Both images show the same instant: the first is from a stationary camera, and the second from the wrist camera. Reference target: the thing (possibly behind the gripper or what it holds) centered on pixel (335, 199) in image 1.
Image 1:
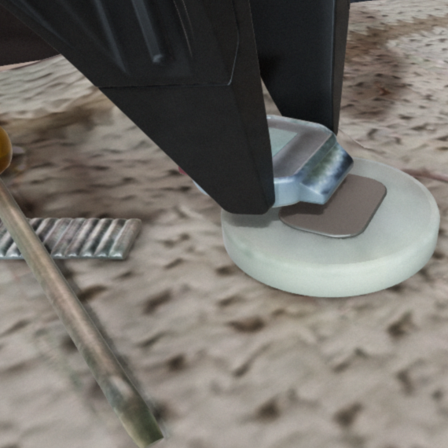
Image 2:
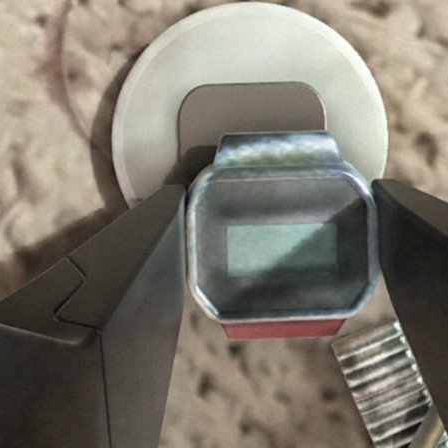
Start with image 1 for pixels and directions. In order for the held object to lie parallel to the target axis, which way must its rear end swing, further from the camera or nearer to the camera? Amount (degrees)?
0°
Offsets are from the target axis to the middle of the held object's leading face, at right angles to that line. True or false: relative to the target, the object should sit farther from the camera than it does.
False
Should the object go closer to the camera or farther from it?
Closer
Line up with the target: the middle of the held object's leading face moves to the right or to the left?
right
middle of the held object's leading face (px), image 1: (269, 170)
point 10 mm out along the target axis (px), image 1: (336, 166)
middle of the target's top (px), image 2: (252, 139)
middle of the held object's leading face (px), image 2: (278, 231)
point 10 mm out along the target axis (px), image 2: (255, 148)
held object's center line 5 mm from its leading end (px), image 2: (280, 241)
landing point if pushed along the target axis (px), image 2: (275, 220)
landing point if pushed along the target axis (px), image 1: (270, 193)
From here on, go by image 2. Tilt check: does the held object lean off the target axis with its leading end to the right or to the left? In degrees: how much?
0°
